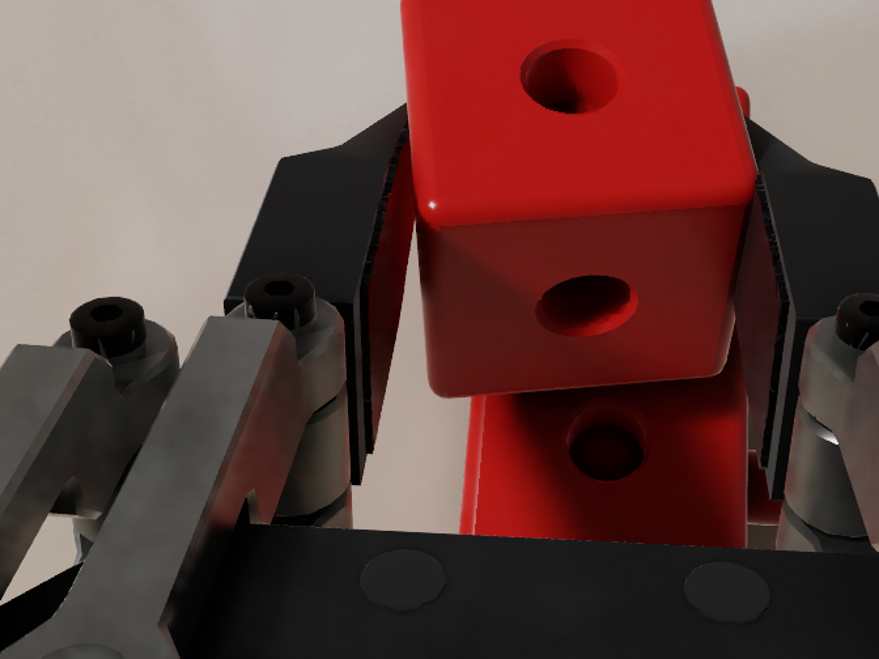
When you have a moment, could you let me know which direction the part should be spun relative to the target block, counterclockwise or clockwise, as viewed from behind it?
Clockwise
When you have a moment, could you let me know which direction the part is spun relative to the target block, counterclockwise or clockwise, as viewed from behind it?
Counterclockwise
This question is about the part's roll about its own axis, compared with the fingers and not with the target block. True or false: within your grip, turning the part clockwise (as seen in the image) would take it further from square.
False
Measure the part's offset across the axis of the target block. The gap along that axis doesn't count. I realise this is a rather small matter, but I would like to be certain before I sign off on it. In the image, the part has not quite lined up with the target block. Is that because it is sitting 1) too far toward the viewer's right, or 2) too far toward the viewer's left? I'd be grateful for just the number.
2
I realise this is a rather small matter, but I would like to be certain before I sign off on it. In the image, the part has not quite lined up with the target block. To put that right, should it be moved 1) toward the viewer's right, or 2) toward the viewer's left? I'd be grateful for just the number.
1
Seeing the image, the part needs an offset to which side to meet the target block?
The right
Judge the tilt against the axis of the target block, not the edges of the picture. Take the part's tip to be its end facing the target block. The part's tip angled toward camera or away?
toward
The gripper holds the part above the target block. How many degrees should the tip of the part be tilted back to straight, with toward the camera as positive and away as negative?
-14.4°
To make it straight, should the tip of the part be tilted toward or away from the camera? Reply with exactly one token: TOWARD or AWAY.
AWAY
